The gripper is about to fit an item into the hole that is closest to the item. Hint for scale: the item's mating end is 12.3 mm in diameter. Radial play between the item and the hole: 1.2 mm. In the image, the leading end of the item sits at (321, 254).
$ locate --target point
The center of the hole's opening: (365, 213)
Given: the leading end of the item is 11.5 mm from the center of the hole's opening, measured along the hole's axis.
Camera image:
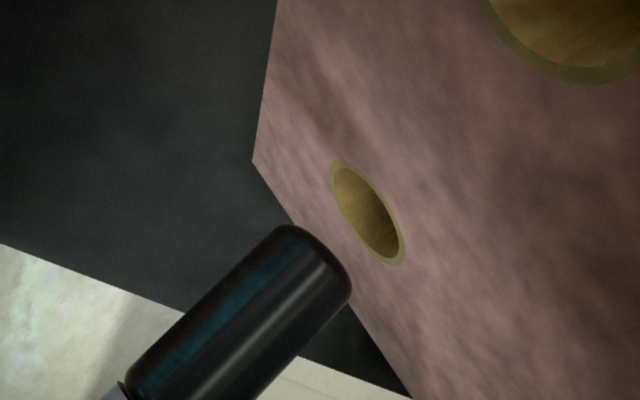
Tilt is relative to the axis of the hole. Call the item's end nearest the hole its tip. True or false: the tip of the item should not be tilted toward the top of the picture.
True
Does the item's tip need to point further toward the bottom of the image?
Yes
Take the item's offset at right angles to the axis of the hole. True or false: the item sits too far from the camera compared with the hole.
False
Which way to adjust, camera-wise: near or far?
Far.
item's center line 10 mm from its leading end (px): (262, 314)
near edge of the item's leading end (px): (333, 247)
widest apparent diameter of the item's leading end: 102 px
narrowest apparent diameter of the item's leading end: 24 px
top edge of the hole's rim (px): (336, 169)
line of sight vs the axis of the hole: 69 deg
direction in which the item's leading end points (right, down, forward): [0.68, -0.66, 0.30]
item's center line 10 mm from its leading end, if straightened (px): (250, 299)
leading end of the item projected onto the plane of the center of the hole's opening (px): (395, 206)
